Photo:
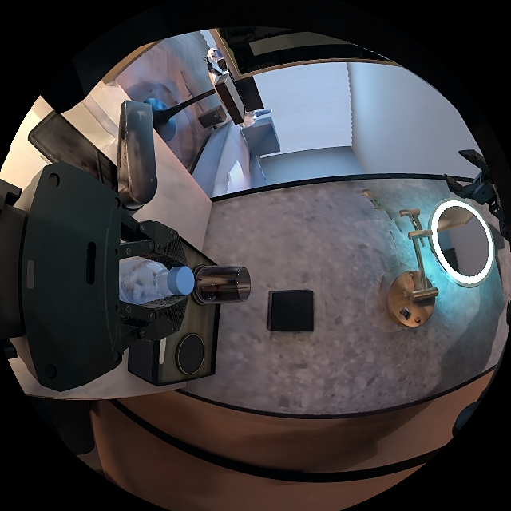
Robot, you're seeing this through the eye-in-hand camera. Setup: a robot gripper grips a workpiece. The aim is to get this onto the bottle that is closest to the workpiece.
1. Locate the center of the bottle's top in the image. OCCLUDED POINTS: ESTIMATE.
(172, 283)
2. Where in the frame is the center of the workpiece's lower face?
(176, 280)
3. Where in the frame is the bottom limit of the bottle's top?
(172, 294)
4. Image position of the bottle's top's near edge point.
(164, 283)
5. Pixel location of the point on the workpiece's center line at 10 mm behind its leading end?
(183, 280)
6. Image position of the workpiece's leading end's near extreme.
(166, 280)
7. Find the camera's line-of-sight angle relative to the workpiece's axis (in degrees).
47
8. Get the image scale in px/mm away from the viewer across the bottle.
0.6
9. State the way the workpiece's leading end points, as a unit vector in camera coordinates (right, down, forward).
[-0.95, 0.08, 0.31]
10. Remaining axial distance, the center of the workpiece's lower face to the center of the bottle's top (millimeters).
6.6 mm
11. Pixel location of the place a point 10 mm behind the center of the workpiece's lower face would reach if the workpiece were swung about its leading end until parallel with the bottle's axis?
(183, 280)
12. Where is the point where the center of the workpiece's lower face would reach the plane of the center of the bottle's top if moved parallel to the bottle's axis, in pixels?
(172, 281)
